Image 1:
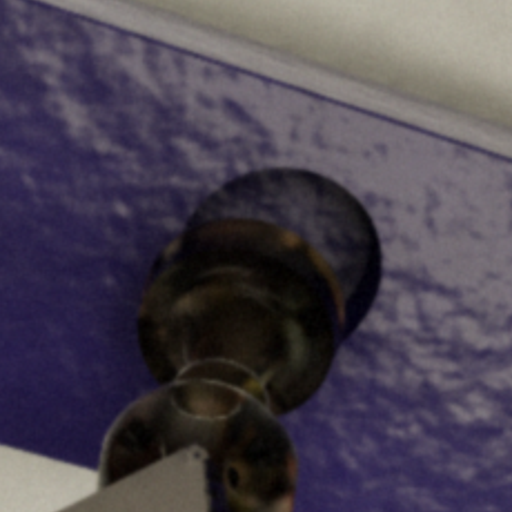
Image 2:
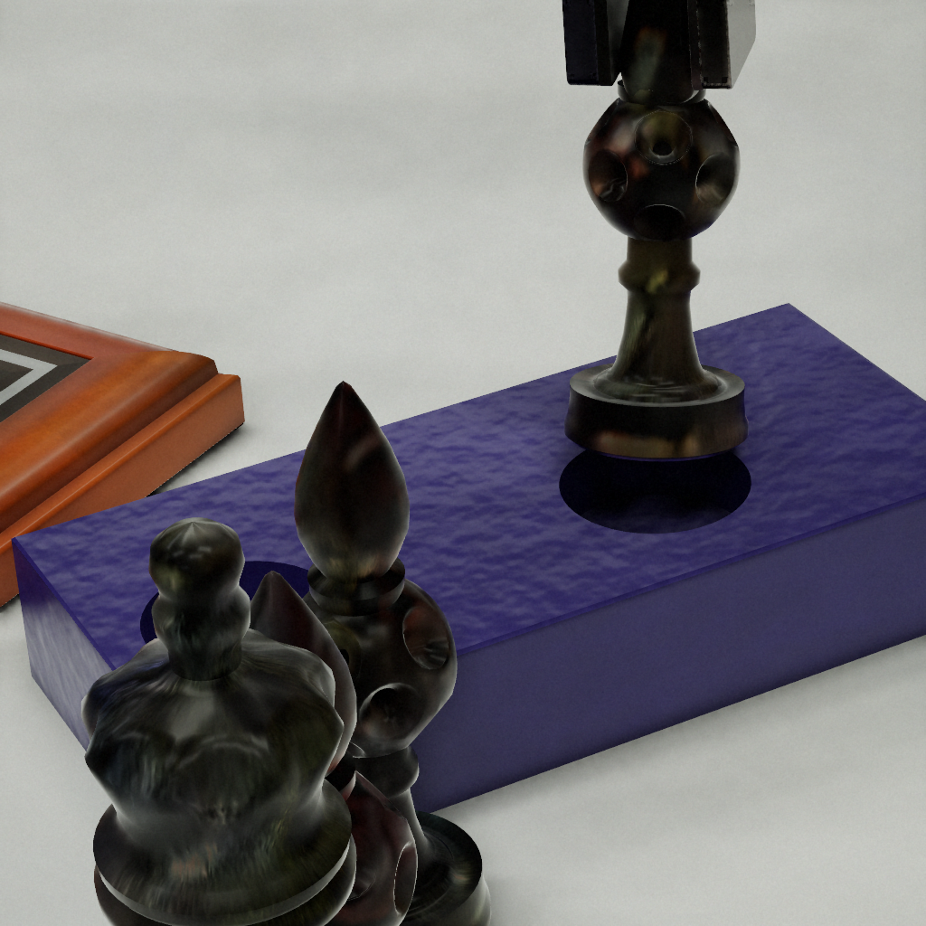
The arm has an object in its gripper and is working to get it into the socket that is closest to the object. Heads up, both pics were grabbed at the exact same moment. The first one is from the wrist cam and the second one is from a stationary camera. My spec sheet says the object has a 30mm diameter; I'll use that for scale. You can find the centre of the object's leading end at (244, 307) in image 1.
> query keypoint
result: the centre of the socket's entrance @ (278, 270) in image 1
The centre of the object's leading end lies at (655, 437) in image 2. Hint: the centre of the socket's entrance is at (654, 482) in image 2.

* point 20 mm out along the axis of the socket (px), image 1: (290, 320)
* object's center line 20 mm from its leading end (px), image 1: (222, 377)
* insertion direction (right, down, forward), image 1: [-0.02, -0.47, 0.88]
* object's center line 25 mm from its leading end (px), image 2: (659, 289)
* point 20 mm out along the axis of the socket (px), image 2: (652, 375)
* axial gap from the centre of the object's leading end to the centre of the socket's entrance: 4 mm
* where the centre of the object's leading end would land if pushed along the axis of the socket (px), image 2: (656, 461)
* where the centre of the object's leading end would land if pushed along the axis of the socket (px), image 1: (242, 297)
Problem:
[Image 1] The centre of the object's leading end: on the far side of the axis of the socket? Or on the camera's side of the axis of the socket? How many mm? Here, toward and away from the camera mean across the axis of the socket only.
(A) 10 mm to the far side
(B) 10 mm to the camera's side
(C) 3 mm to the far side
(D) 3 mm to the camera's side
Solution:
C
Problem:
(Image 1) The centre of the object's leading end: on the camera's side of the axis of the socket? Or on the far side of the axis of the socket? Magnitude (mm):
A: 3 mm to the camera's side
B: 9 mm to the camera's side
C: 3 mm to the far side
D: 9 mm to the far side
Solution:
C
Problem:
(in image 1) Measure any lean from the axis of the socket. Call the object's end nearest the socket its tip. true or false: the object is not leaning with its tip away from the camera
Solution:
true
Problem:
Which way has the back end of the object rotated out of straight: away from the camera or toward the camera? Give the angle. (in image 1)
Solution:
Away from the camera, 4°
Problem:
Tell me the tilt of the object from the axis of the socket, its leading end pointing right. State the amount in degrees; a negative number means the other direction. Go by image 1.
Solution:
13
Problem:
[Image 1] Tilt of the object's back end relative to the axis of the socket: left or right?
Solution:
left
